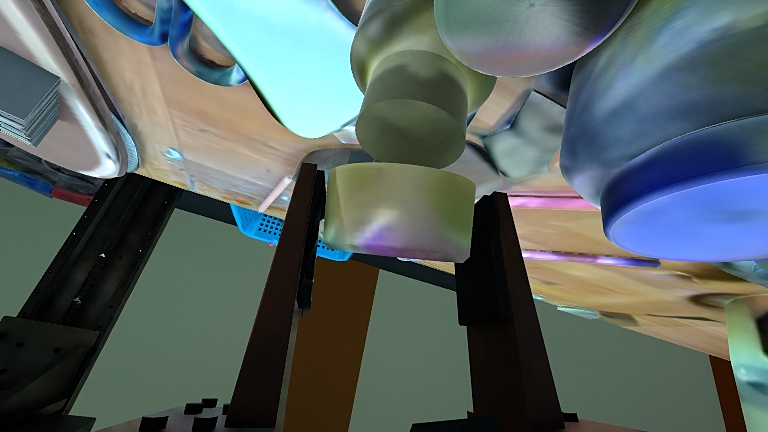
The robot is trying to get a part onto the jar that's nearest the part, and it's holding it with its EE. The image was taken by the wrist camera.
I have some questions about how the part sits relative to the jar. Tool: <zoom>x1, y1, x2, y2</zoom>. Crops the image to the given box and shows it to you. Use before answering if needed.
<zoom>270, 50, 530, 310</zoom>
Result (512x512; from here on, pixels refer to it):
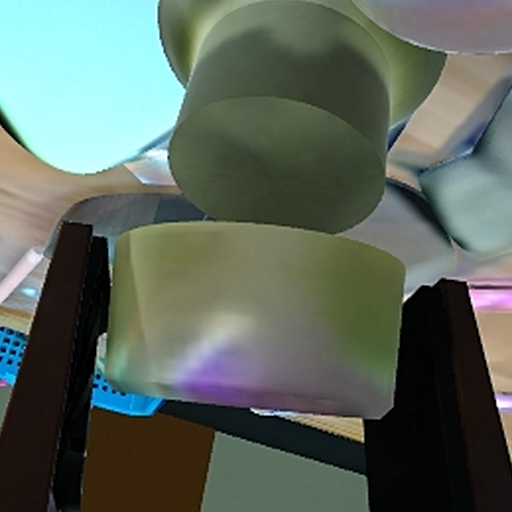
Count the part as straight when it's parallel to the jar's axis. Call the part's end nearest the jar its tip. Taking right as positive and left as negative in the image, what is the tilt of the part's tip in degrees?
-5°
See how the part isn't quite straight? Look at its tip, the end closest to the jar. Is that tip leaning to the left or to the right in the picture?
Left
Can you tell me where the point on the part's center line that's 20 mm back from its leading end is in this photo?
(245, 386)
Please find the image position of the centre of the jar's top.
(274, 179)
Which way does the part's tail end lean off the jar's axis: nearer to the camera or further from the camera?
further
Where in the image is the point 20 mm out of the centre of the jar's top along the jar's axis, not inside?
(256, 277)
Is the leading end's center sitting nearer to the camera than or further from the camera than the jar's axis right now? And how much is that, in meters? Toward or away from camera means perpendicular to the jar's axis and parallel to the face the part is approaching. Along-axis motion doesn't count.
0.0000 m
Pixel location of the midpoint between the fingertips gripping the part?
(253, 300)
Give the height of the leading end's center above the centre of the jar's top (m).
0.0177 m
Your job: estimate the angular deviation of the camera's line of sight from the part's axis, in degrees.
78°
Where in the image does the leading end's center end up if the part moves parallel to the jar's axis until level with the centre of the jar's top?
(273, 179)
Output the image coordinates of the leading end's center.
(257, 264)
